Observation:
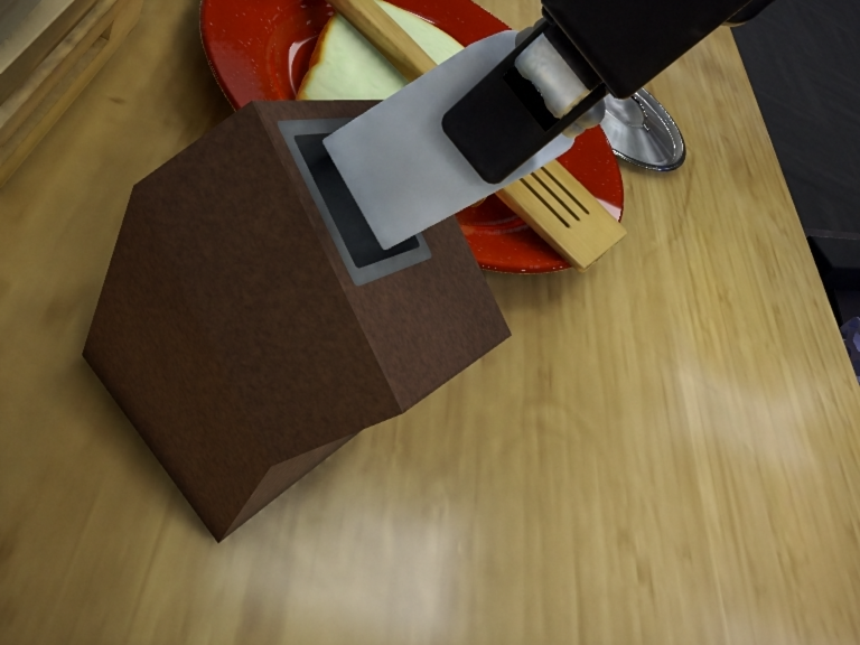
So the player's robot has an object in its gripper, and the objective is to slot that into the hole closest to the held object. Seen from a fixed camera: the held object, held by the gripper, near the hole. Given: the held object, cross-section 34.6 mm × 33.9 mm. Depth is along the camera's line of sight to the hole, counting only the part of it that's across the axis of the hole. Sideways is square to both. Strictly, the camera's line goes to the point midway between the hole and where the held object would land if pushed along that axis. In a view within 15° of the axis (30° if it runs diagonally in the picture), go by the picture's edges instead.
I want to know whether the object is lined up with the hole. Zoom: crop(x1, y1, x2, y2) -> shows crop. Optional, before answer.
crop(230, 50, 530, 350)
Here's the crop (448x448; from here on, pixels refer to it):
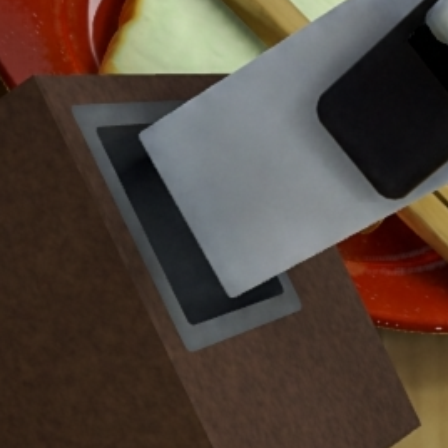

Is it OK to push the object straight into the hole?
Not yet. Roll the object 7° clockwise, as seen from its tail end. Move the object 8 mm toward the camera. Then push it straight in.

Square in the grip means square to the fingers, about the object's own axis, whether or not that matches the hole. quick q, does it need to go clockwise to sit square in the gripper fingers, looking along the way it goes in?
no

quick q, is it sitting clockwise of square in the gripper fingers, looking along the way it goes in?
yes
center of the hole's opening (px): [196, 216]
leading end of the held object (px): [221, 200]
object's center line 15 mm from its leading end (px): [281, 164]
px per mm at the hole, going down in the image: 5.3
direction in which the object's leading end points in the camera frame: [-0.79, 0.37, 0.48]
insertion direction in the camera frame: [-0.79, 0.36, 0.49]
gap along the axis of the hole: 2 mm
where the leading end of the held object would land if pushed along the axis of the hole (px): [213, 204]
